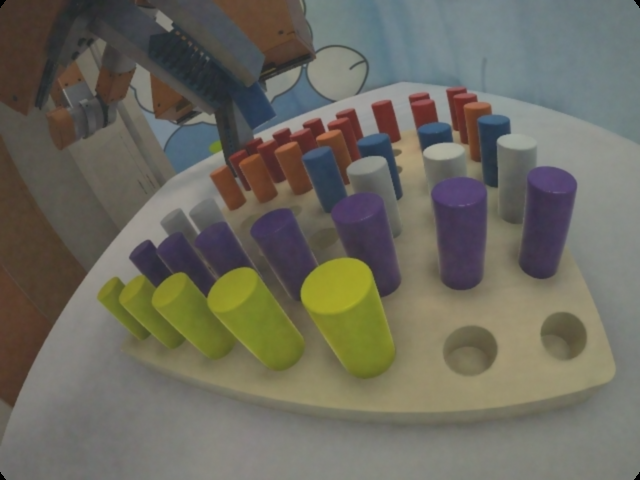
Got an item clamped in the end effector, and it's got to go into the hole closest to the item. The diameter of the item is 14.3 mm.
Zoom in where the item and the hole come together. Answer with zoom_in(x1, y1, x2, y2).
zoom_in(170, 10, 400, 240)
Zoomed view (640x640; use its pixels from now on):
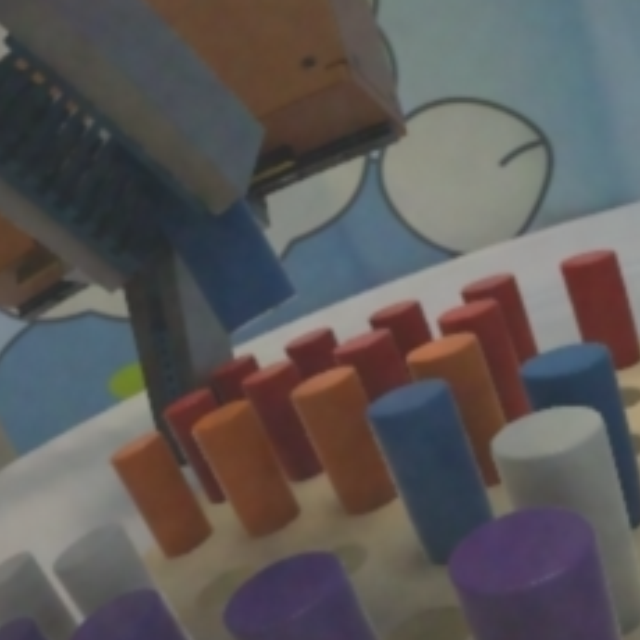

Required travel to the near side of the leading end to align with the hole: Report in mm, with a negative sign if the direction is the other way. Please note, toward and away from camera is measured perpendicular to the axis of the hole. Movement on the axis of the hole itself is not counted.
2

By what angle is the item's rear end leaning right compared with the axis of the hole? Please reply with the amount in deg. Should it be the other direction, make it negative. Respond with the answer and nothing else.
-6

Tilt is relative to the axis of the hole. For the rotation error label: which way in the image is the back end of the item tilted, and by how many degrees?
Left, 6°

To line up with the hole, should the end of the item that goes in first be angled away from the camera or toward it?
away

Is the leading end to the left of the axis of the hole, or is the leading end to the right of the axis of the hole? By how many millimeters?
8 mm right

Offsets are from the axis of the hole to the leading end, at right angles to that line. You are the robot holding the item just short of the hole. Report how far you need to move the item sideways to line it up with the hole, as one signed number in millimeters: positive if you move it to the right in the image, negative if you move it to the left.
-8 mm

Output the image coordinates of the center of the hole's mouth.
[333, 565]

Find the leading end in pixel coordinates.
[263, 315]

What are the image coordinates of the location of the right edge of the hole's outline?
[366, 549]

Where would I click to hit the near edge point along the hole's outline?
[339, 580]

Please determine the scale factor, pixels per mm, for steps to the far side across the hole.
2.3

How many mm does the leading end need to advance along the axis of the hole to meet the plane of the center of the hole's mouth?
49 mm

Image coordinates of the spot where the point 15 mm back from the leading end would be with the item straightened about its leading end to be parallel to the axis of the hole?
[228, 237]

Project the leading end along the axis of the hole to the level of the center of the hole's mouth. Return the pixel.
[367, 544]
